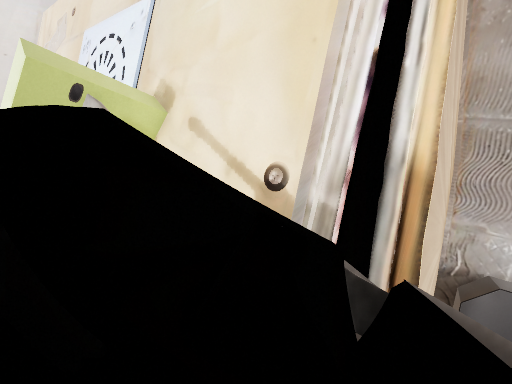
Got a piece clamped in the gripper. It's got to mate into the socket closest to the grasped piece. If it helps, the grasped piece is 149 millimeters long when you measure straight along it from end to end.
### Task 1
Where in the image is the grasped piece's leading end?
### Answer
(85, 100)
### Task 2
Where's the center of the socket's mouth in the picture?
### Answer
(76, 92)
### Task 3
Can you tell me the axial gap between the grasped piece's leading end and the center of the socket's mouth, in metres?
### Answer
0.0244
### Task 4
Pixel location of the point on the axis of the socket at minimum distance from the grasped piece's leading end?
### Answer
(86, 113)
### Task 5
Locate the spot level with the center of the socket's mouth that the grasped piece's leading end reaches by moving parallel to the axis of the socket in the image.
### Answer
(75, 80)
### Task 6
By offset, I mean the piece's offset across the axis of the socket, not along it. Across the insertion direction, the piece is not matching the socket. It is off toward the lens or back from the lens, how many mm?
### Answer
Toward the lens, 6.4 mm.
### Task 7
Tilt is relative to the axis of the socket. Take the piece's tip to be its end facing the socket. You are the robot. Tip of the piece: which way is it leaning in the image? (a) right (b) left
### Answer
b
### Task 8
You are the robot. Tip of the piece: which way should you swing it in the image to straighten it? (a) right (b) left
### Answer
a
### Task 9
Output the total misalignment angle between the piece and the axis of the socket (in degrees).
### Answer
14
